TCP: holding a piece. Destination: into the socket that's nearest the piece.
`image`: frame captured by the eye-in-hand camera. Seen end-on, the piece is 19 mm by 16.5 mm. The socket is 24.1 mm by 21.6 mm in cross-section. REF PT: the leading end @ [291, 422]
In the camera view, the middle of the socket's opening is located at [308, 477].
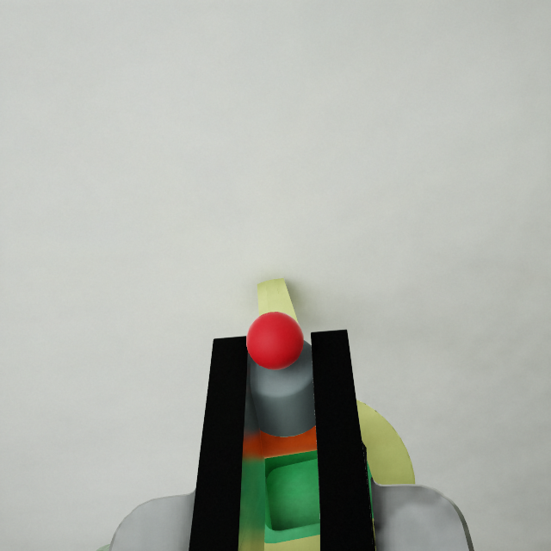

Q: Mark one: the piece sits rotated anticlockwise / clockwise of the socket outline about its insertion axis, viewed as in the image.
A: clockwise
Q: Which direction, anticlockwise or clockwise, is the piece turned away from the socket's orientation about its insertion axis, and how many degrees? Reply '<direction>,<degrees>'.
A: clockwise,2.3
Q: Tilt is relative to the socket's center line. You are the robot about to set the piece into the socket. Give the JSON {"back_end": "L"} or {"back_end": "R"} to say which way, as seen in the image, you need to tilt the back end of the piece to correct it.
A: {"back_end": "L"}
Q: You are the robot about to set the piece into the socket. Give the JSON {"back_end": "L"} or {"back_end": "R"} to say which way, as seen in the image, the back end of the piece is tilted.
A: {"back_end": "R"}
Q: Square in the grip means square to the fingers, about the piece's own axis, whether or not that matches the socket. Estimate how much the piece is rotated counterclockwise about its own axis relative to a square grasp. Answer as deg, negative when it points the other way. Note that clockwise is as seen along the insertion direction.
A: 5.6
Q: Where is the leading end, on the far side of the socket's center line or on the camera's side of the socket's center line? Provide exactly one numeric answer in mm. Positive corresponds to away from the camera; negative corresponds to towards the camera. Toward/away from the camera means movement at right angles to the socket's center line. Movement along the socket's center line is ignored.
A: 0.4
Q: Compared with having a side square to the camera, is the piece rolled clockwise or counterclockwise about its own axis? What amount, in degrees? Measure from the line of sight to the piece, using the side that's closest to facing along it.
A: clockwise, 3.0°
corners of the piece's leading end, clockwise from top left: [246, 398], [327, 385], [341, 450], [250, 464]
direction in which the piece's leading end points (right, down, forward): [0.13, 0.75, 0.65]
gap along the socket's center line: 23.9 mm
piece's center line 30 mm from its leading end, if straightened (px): [261, 327]
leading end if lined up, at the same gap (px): [291, 424]
